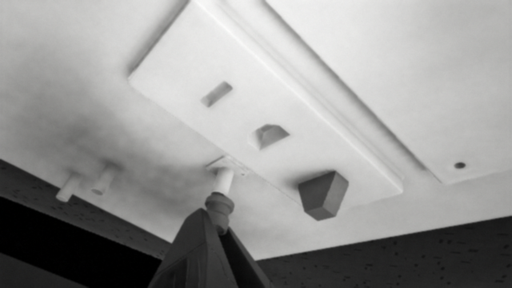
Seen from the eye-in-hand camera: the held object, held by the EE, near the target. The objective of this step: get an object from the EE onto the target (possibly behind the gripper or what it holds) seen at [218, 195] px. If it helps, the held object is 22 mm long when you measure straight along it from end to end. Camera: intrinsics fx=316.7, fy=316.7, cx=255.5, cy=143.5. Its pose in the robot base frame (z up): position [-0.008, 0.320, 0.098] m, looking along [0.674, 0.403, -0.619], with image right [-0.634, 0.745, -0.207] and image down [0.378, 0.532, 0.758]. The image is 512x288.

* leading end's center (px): (220, 202)
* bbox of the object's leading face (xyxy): [206, 194, 234, 209]
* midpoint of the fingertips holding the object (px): (211, 221)
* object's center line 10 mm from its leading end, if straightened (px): (214, 219)
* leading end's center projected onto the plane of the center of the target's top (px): (221, 198)
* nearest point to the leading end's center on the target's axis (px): (217, 199)

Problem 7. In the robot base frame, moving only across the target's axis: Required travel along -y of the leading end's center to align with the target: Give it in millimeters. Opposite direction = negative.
2.6

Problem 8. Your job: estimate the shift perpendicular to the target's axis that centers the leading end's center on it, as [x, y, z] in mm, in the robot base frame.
[-0.8, -2.6, 0.0]

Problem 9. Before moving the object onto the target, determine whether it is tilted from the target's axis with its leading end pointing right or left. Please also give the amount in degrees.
1° left

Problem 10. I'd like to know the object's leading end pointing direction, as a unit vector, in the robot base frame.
[0.03, -0.01, -1.00]
